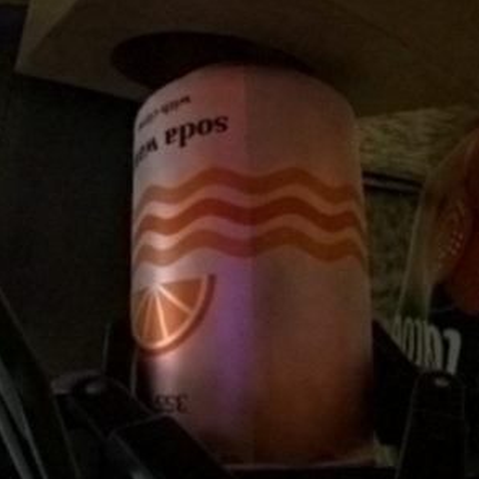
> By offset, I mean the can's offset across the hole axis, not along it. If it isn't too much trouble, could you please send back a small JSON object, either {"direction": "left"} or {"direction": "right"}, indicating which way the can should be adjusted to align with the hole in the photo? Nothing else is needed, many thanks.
{"direction": "left"}

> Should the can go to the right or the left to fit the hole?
It should go to the left.

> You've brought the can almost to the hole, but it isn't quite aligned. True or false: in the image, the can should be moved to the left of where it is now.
True

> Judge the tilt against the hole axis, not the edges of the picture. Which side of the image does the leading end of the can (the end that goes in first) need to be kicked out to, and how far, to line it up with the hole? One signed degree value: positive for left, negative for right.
-9°

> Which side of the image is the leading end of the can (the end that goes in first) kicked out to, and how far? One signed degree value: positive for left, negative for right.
9°

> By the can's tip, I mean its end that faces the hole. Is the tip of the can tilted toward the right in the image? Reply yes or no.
no

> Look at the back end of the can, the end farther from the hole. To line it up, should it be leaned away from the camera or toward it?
Away

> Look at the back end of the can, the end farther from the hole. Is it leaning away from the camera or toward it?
Toward it
